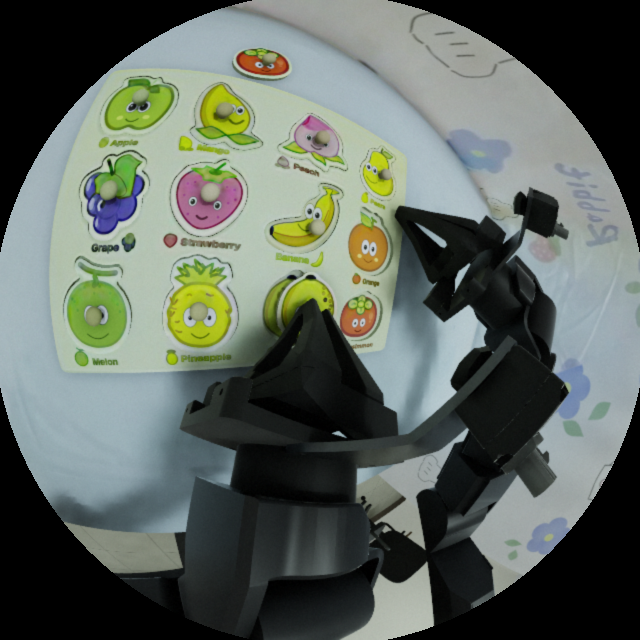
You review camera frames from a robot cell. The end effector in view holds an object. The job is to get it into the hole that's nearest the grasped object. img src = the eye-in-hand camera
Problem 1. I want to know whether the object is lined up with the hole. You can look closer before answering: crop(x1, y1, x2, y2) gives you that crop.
crop(210, 230, 370, 390)
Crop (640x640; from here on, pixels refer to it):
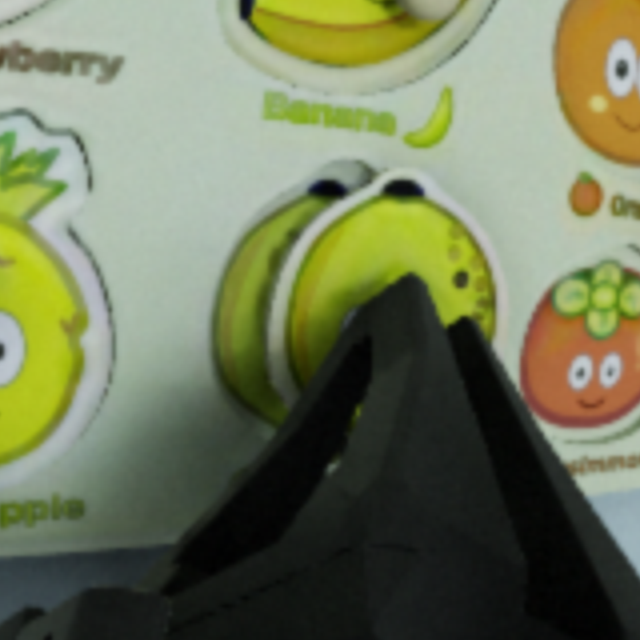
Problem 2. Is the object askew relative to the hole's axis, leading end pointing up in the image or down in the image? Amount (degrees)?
down, 1°
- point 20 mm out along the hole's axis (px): x=385, y=341
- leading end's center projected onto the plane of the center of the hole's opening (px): x=377, y=319
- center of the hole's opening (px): x=334, y=318
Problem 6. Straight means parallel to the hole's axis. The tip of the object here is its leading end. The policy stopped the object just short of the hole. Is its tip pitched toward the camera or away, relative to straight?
Its tip is pitched away from the camera.
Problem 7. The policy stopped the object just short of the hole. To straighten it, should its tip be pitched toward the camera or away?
Its tip should be pitched toward the camera.
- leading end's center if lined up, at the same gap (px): x=343, y=322
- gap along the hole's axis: 0.0038 m
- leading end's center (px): x=387, y=323
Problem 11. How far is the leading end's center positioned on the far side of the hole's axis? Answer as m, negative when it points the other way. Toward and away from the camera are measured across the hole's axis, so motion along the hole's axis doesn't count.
0.0090
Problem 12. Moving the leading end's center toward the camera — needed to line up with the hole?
yes
